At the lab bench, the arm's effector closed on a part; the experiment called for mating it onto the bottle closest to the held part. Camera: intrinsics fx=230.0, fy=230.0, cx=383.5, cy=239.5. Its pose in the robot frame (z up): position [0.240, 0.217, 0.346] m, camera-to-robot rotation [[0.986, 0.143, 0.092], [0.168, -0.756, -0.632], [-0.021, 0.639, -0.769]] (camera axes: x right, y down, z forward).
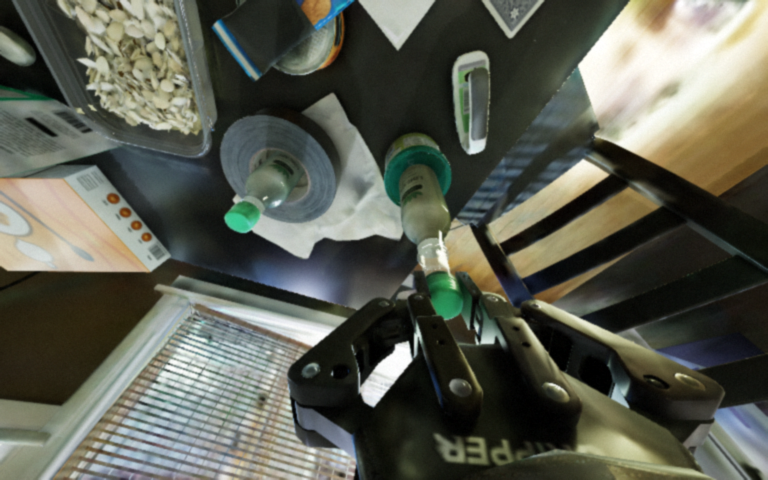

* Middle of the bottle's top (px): (436, 274)
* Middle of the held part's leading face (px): (439, 285)
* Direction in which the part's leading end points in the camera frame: [0.06, -0.43, 0.90]
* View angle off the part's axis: 38 degrees
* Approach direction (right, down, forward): [0.02, -0.64, 0.77]
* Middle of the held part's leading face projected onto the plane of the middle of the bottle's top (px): (437, 274)
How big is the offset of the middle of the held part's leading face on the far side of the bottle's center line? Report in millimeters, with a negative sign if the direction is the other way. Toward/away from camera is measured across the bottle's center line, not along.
0.0
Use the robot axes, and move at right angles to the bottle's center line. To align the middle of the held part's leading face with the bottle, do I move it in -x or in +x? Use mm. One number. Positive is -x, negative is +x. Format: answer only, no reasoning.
0.1
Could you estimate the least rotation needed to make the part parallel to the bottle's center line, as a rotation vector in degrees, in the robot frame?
[13, 4, 0]
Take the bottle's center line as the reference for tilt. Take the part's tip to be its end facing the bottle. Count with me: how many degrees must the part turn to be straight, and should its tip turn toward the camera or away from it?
14 degrees, toward the camera.
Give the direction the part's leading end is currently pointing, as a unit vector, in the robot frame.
[0.08, -0.23, -0.97]
